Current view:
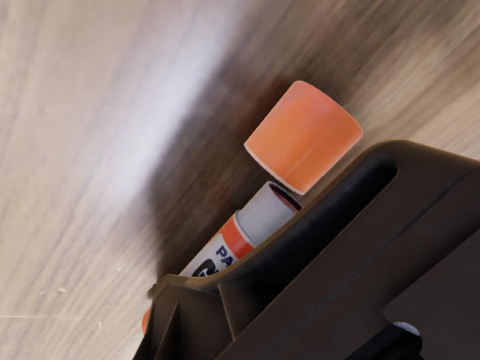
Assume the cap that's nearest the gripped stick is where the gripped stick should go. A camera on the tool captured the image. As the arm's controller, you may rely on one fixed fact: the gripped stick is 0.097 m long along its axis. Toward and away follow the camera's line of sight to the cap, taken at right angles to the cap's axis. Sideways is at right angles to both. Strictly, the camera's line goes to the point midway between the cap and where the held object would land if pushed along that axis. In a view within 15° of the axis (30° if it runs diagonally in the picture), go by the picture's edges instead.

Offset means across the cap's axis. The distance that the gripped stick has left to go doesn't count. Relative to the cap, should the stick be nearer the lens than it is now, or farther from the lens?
Nearer
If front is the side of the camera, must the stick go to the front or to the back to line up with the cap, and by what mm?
To the front, 9.5 mm.
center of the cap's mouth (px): (273, 168)
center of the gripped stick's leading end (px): (291, 201)
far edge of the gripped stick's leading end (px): (293, 196)
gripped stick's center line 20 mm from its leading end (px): (257, 235)
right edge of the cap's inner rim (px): (301, 192)
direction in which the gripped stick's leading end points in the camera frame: [0.59, -0.71, -0.40]
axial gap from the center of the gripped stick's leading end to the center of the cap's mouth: 6.5 mm
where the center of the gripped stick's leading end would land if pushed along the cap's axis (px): (303, 189)
